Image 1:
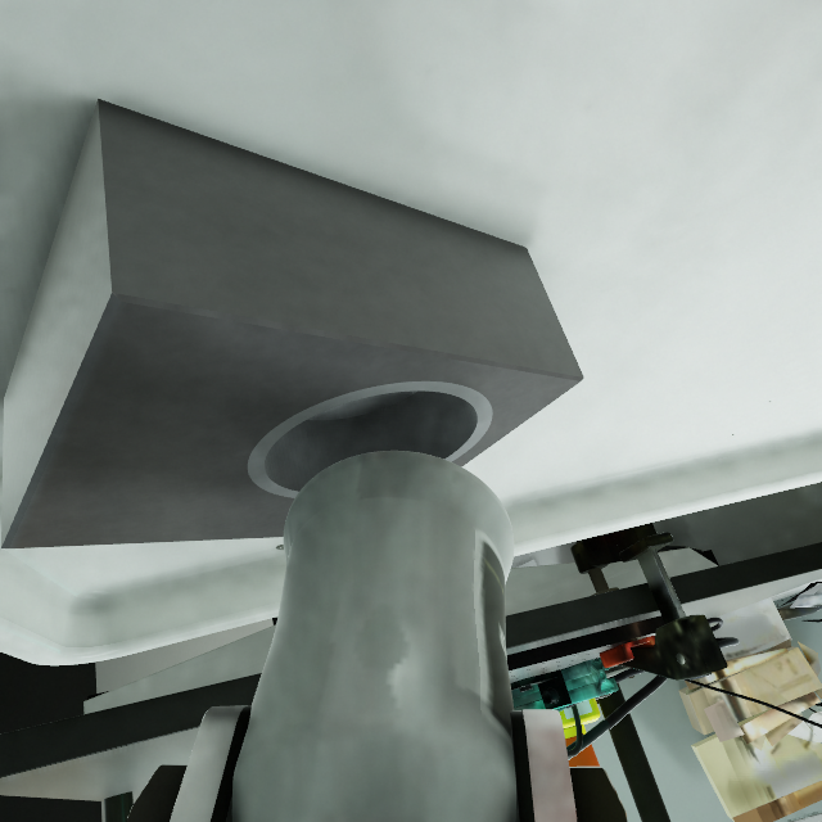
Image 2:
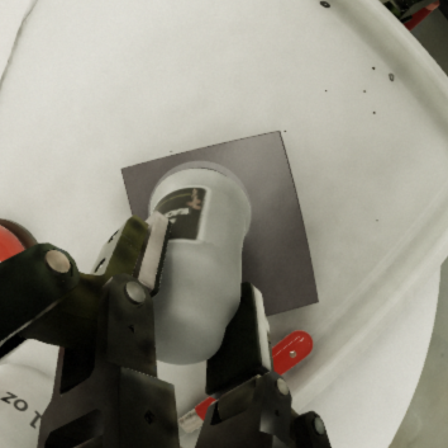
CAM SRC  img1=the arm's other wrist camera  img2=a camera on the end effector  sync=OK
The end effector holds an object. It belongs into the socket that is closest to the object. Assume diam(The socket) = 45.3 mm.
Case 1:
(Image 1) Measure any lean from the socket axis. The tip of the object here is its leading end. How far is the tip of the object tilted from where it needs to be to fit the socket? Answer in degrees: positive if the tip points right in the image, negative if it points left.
+13.4°
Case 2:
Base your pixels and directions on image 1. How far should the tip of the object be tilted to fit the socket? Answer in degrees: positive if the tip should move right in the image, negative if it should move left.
-13.4°
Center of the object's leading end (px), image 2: [200, 212]
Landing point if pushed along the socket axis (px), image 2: [198, 213]
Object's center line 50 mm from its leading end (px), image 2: [183, 294]
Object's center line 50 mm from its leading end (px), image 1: [376, 807]
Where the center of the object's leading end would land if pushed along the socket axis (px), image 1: [374, 446]
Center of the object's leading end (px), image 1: [399, 540]
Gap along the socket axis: 21 mm
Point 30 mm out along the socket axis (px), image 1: [410, 588]
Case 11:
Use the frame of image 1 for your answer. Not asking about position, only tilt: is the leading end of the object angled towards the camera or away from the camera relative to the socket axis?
Away
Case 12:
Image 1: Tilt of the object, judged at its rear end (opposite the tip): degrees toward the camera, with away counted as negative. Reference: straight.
33.3°
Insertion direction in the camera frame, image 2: [0.09, -0.08, 0.99]
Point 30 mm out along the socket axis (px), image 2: [202, 210]
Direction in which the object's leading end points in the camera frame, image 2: [0.21, -0.63, 0.75]
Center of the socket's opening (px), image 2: [200, 212]
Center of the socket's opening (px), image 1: [373, 448]
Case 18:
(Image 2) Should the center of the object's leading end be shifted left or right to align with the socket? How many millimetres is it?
Right, 1 mm
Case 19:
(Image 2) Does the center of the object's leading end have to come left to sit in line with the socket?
No
